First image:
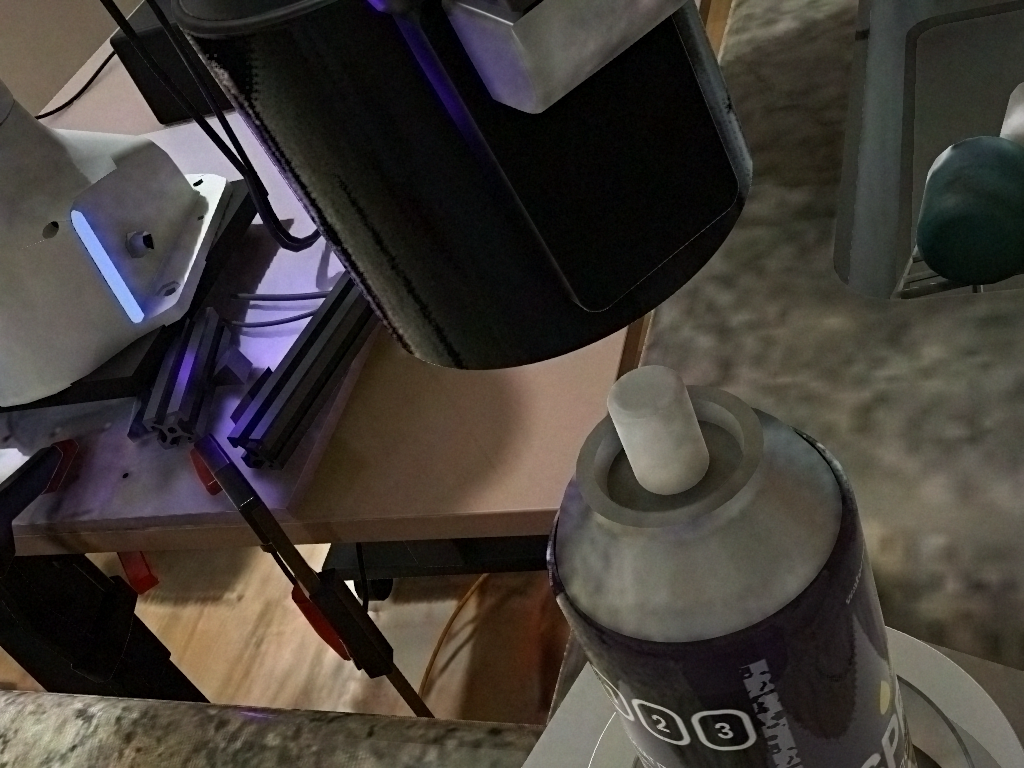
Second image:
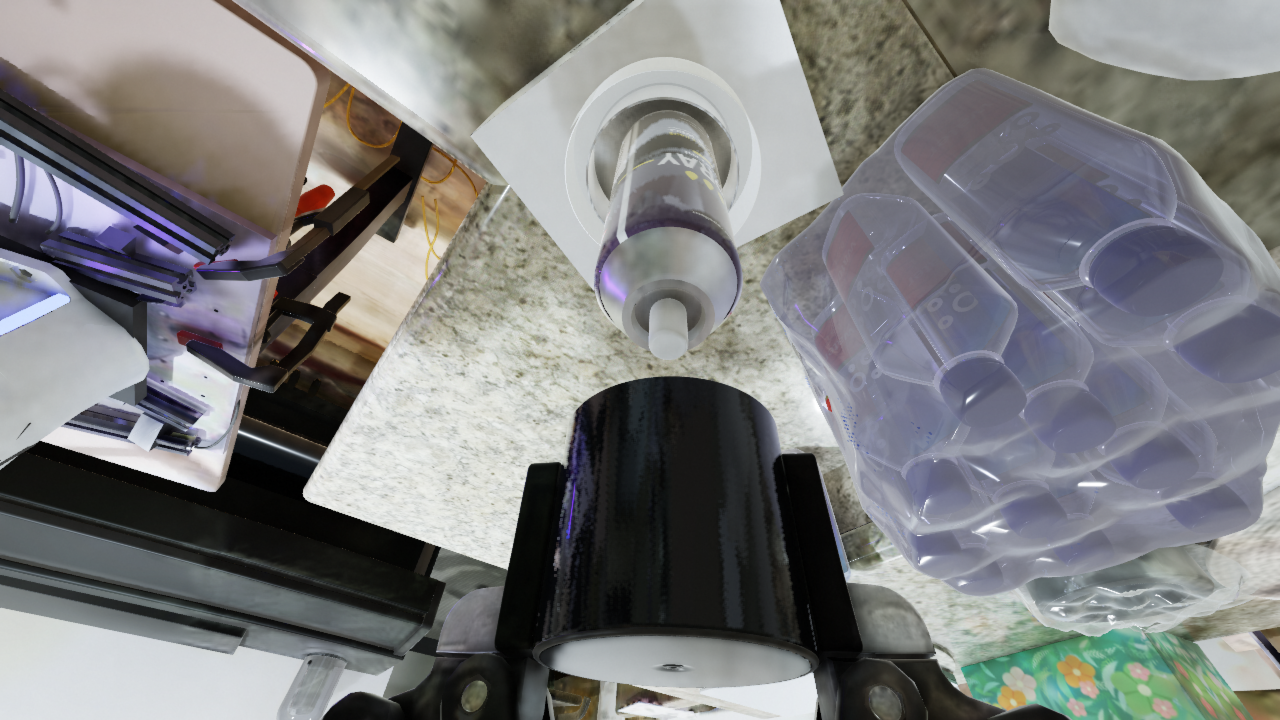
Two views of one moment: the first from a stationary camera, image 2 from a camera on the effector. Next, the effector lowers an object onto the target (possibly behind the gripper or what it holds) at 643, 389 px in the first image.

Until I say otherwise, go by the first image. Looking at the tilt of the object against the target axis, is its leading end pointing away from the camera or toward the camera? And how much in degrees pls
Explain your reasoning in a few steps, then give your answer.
If it were straight, the object would be seen about 58° from end-on
It's seen about 57° from end-on
Its back end leans 58 - 57 = 1° toward the camera, so its leading end points away from the camera
So: 1° away
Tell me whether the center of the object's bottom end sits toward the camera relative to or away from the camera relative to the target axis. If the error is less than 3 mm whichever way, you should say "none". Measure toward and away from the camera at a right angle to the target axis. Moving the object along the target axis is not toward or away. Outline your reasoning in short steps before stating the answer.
The first image: leading end at (556, 222), target at (643, 389)
The second image: leading end at (670, 442), target at (668, 347)
Let g be the gap along the axis, d the offset away from the first image's camera, and s the offset to the right in the first image
s ≈ -3.0 mm
In the first image it looks 24.2 mm out along the axis: 0.76 g + 0.66 d + 0.01 s = 24.2
In the second image it looks 0.3 mm across the axis (right is positive): -0.95 d + 0.3 s = 0.3
Solving: g = 33.0 mm, d = -1.3 mm
So: none
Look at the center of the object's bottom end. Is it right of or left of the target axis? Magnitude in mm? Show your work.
Leading end at (556, 222), target at (643, 389)
Gap along the axis ≈ 33.2 mm
Pushed straight on, it lands at (626, 401)
Its miss has a component of 20.2 px left
Scale that way ≈ 6.79 px/mm
Offset = 20.2 / 6.79 = 3.0 mm
So: 3.0 mm left
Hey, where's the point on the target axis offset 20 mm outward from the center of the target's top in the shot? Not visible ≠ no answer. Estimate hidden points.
(604, 286)
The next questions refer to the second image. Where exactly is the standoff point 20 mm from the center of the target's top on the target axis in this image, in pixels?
(669, 395)
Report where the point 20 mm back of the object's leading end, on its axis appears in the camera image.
(671, 520)
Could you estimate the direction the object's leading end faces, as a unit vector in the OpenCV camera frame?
[0.04, -0.74, 0.67]
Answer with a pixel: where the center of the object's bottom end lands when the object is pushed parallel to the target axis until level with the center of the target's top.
(669, 355)
